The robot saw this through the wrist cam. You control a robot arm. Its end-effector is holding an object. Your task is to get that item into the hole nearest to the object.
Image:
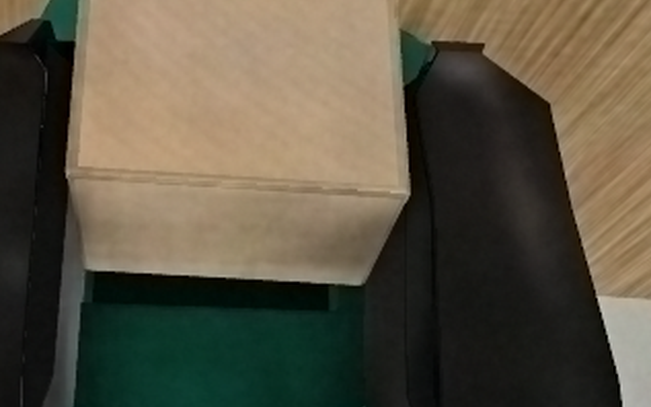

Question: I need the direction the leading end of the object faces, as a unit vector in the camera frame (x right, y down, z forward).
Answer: [-0.01, 0.52, 0.85]
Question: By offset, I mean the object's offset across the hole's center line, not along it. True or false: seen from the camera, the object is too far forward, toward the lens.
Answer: True
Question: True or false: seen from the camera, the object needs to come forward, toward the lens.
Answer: False
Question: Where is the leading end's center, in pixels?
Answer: [225, 149]
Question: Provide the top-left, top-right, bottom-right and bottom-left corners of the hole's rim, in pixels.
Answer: [91, 72], [332, 77], [338, 311], [73, 302]
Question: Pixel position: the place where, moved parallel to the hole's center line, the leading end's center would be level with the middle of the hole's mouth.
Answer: [227, 204]
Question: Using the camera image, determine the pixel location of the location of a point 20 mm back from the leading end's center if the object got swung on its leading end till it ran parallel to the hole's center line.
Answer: [223, 75]
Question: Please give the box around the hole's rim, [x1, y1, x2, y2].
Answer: [73, 72, 338, 311]
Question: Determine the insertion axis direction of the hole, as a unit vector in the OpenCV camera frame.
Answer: [0.06, 0.52, 0.85]
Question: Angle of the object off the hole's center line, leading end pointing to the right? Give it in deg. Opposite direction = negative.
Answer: -4
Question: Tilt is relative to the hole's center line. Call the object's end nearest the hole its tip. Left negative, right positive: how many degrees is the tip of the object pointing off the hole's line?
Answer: -4°
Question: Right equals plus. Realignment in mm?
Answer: -2.4 mm
